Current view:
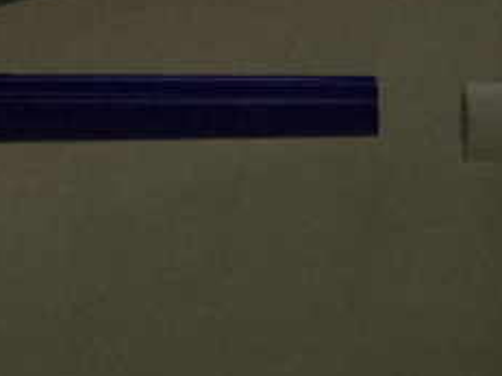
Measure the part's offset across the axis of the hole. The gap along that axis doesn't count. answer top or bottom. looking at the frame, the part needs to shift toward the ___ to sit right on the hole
bottom
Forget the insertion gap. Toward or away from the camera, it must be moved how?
Away from the camera
